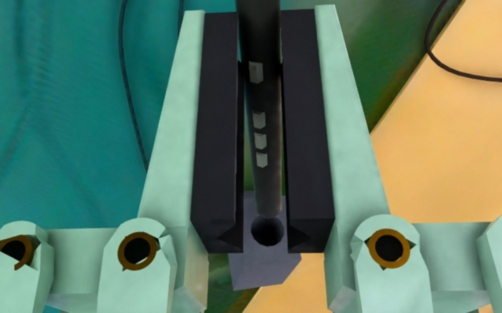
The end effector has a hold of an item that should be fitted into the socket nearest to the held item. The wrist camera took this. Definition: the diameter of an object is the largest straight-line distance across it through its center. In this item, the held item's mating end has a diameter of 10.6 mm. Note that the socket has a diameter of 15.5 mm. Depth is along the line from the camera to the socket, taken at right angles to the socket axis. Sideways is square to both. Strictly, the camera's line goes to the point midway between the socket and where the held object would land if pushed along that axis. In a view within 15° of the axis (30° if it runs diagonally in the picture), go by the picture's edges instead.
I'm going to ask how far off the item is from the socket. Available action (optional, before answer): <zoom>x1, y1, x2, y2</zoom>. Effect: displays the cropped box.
<zoom>200, 150, 320, 270</zoom>
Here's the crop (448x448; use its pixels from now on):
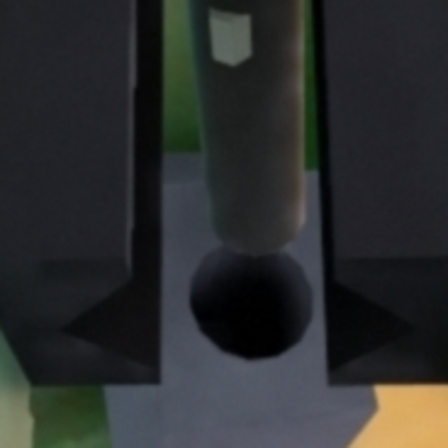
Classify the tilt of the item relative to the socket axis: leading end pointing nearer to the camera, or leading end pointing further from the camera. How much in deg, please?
2° nearer
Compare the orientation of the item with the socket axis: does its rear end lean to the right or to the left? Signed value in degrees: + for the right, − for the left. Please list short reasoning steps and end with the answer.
Leading end at [257, 218]
30 mm back along its center line: [248, 52]
If it were straight, that would be at [314, 87]
The difference has a component of 74.9 px to the left
At about 10.77 px/mm, that's 74.9 / 10.77 = 7.0 mm
Its rear end leans asin(7.0 / 30) = 13° that way, so its leading end points to the right
So: -13
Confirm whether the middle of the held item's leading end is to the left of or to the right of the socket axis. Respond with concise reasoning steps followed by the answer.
Leading end at [257, 218], socket at [251, 298]
Gap along the axis ≈ 23.3 mm
Pushed straight in, it lands at [223, 296]
Its miss has a component of 26.4 px to the left
Scale that way ≈ 8.28 px/mm
Offset = 26.4 / 8.28 = 3.2 mm
So: left
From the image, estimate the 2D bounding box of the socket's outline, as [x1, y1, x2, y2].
[189, 239, 312, 359]
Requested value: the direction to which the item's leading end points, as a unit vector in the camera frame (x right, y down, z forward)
[0.06, 0.62, 0.79]
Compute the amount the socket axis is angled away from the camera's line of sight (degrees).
23
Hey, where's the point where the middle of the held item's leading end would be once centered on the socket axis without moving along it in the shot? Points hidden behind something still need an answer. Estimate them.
[288, 220]
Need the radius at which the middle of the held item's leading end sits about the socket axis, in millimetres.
3.5
